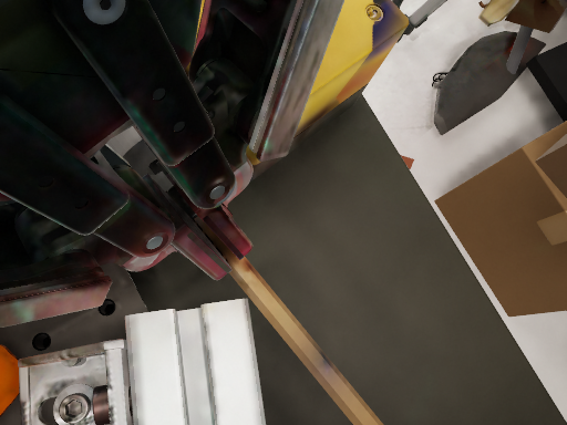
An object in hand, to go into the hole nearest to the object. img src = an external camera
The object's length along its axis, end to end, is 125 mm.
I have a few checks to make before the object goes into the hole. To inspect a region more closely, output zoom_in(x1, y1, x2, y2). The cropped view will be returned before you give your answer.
zoom_in(130, 130, 250, 250)
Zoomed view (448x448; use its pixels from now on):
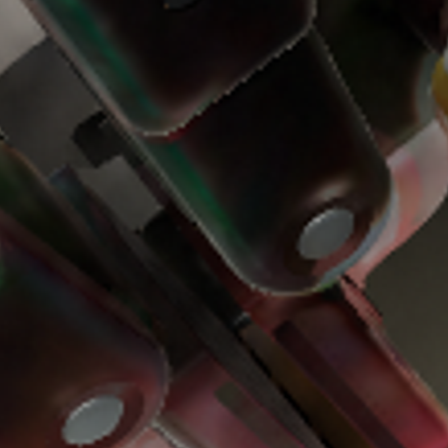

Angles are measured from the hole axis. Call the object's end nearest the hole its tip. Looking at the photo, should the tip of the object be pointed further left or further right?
It should be pointed further right.

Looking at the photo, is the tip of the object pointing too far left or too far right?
It's pointing too far left.

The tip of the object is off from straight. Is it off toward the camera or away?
toward

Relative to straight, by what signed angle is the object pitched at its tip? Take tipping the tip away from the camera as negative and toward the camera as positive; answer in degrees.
+16°

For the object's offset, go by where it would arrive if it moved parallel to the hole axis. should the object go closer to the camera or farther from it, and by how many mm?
closer to the camera, 8.6 mm
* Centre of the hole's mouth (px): (105, 135)
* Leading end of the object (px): (163, 216)
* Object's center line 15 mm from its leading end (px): (269, 345)
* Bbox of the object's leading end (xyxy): [132, 191, 194, 240]
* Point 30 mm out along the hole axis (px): (302, 391)
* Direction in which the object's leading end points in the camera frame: [-0.64, -0.76, 0.07]
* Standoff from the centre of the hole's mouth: 4.7 mm
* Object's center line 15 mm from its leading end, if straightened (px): (256, 337)
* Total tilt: 16°
